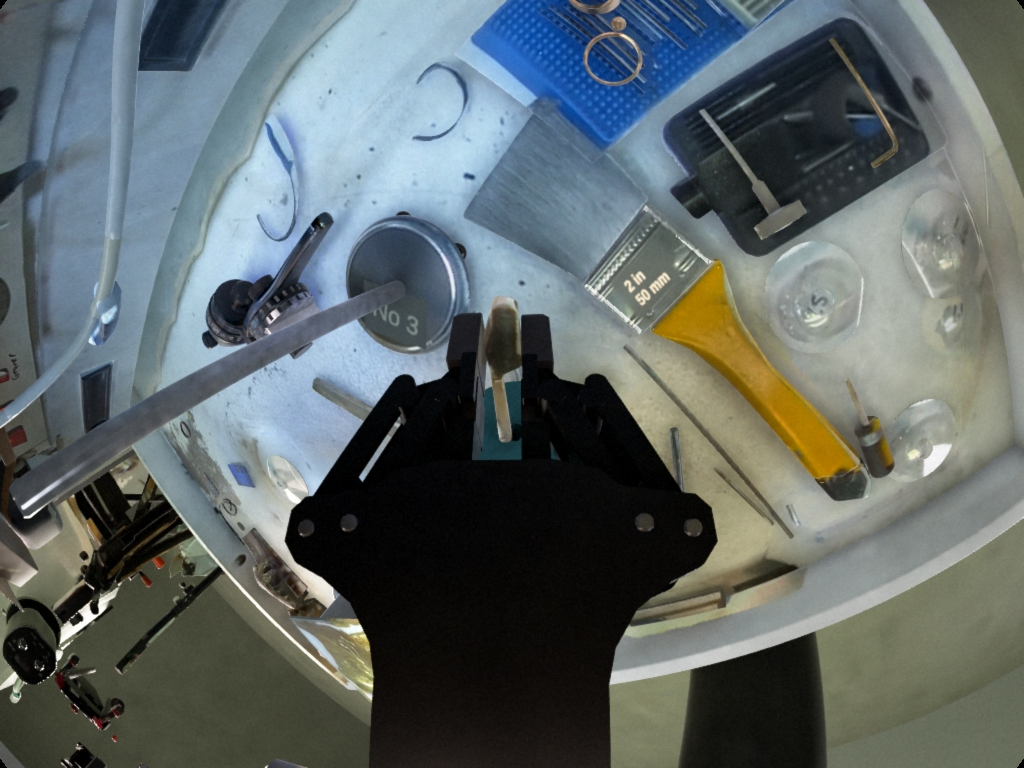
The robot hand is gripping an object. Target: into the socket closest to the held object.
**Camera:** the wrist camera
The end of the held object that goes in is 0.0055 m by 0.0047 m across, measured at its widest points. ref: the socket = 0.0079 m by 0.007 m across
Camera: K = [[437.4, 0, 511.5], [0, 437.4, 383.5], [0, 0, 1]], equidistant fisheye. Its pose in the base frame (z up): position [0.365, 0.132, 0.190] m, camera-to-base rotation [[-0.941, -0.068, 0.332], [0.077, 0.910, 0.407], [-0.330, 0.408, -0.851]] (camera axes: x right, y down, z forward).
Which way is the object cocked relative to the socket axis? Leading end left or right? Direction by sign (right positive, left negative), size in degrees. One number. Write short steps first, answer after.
Leading end at x=505, y=437
50 mm back along its center line: x=493, y=343
If it were straight, that would be at x=480, y=352
The difference has a component of 14.5 px right
At about 3.34 px/mm, that's 14.5 / 3.34 = 4.3 mm
Its back end leans asin(4.3 / 50) = 5° that way, so its leading end points left
Answer: -5
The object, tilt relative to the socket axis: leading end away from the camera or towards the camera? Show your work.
If it were straight, the object would be seen about 32° from end-on
It's seen about 34° from end-on
Its back end leans 34 - 32 = 2° away from the camera, so its leading end points towards the camera
Answer: towards
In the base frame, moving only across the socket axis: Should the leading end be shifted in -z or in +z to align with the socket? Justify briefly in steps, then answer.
Move right ≈ 3.4 mm, along [-0.87, -0.16, -0.46]
Move away from the camera ≈ 1.7 mm, along [0.48, -0.45, -0.75]
z: 3.4 × -0.46 + 1.7 × -0.75 = -2.8 mm
Answer: -z
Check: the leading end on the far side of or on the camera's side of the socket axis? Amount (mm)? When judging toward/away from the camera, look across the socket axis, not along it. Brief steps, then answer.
Leading end at x=505, y=437, socket at x=513, y=432
Gap along the axis ≈ 0.4 mm
Pushed straight in, it lands at x=505, y=437
Its miss has a component of 3.7 px towards the camera
Scale that way ≈ 2.17 px/mm
Offset = 3.7 / 2.17 = 1.7 mm
Answer: camera's side, 1.7 mm
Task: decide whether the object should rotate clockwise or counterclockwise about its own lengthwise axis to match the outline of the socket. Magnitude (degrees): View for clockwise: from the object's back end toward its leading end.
clockwise, 19°
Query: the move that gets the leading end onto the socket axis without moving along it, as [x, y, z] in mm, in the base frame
[-2.1, -1.3, -2.8]
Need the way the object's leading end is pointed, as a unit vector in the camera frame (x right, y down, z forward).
[0.07, 0.66, 0.75]
